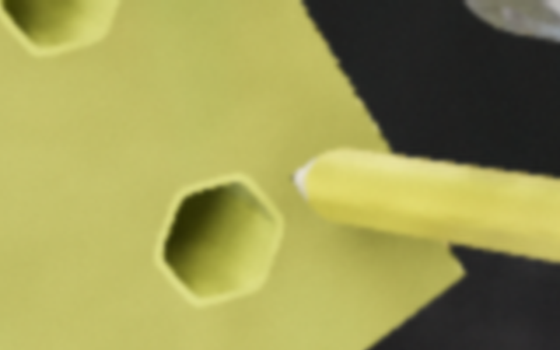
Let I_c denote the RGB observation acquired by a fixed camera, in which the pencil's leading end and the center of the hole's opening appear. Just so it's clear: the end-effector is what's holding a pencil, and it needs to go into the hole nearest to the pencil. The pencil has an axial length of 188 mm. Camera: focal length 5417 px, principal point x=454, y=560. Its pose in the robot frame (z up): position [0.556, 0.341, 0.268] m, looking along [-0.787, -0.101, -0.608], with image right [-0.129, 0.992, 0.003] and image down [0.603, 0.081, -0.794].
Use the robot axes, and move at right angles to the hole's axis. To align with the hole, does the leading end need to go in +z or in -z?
-z
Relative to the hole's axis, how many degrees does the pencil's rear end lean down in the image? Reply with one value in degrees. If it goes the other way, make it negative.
-10.8
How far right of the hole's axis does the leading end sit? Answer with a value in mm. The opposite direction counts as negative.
8
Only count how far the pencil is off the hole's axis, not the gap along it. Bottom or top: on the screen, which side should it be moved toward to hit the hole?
bottom
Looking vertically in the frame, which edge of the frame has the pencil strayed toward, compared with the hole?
The top edge
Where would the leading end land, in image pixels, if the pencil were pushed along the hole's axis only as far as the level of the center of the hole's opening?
x=291, y=177
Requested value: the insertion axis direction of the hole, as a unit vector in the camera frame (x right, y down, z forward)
[-0.42, -0.30, 0.86]
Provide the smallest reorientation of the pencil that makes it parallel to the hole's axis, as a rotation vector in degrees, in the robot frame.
[-6, 9, 0]
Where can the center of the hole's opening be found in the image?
x=219, y=240
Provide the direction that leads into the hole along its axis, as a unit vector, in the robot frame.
[-0.80, -0.52, -0.29]
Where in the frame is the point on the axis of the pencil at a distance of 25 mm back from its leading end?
x=386, y=192
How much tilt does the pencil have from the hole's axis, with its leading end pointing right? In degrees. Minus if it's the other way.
1.7
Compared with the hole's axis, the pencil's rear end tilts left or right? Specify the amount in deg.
1.7° left
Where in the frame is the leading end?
x=293, y=177
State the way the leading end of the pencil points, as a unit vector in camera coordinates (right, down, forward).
[-0.38, -0.12, 0.92]
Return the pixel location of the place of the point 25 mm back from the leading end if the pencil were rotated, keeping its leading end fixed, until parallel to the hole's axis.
x=395, y=240
